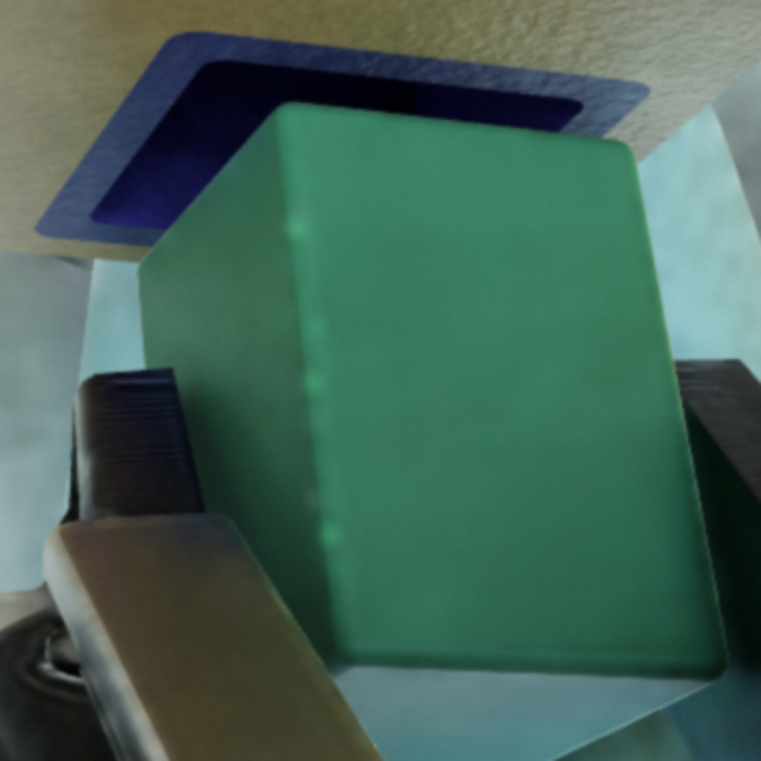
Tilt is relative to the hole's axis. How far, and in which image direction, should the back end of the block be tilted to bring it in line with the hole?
2° to the left
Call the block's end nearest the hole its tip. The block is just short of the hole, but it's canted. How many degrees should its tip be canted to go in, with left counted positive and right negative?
-2°
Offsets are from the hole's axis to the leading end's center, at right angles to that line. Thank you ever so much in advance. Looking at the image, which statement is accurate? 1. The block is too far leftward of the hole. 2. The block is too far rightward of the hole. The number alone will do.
2
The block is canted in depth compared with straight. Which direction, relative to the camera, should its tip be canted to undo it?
Toward the camera
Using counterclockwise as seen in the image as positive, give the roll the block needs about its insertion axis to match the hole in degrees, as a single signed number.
3
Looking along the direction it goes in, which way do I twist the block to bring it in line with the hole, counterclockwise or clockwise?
Twist it 3° counterclockwise.
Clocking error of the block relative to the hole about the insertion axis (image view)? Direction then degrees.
CW 3 deg
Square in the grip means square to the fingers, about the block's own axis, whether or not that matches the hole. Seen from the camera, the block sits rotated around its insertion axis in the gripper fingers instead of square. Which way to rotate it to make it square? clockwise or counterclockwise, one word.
counterclockwise
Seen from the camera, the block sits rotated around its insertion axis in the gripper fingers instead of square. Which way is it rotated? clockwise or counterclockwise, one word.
clockwise
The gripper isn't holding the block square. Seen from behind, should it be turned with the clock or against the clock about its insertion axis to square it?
It should be turned against the clock.
